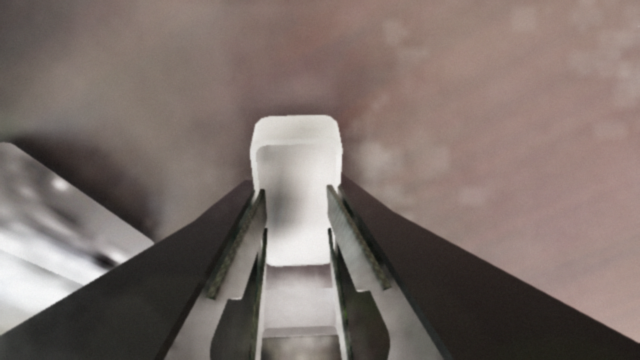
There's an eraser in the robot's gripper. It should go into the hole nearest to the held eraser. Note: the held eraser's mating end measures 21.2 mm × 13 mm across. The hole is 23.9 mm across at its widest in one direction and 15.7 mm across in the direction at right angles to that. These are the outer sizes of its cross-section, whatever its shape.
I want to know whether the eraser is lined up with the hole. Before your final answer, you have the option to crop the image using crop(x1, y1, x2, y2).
crop(90, 0, 450, 360)
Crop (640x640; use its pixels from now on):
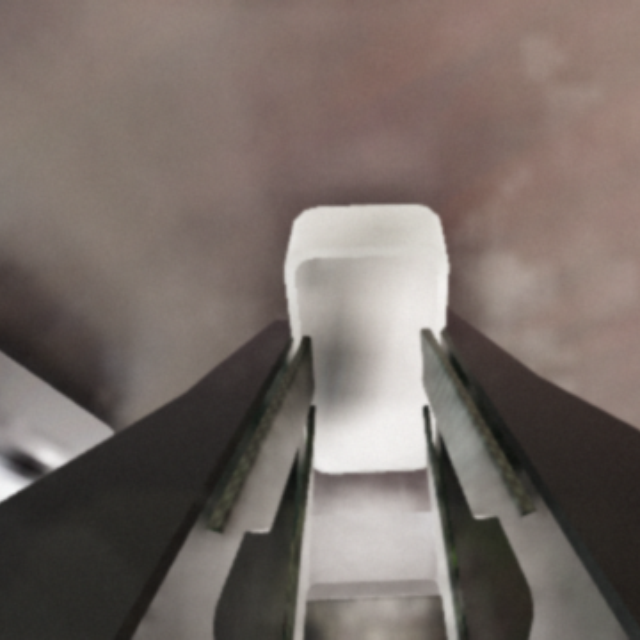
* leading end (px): (372, 446)
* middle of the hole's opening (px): (373, 552)
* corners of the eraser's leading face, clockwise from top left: (319, 420), (425, 417), (430, 474), (314, 477)
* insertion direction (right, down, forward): [-0.03, 0.85, 0.53]
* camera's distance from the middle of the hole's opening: 10.7 cm
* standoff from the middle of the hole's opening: 8.3 mm
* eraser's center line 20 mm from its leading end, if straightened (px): (372, 349)
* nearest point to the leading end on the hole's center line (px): (373, 516)
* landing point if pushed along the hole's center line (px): (372, 480)

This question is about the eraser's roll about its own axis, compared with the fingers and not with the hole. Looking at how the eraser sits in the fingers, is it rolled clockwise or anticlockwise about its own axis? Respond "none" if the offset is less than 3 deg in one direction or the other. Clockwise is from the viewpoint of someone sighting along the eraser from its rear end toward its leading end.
none

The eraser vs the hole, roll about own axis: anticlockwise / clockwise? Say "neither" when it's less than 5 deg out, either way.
neither

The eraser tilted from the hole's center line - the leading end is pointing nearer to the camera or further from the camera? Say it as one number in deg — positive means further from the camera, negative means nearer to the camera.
4

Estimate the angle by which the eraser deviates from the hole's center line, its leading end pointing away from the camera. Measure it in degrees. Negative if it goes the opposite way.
4

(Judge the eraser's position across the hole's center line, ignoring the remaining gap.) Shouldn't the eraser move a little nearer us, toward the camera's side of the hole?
Yes

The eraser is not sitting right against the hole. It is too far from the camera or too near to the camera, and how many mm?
Too far from the camera, by 15.3 mm.

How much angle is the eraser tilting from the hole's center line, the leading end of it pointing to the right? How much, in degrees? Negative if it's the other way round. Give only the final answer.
1

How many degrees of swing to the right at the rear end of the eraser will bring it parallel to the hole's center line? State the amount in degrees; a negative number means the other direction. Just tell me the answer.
1
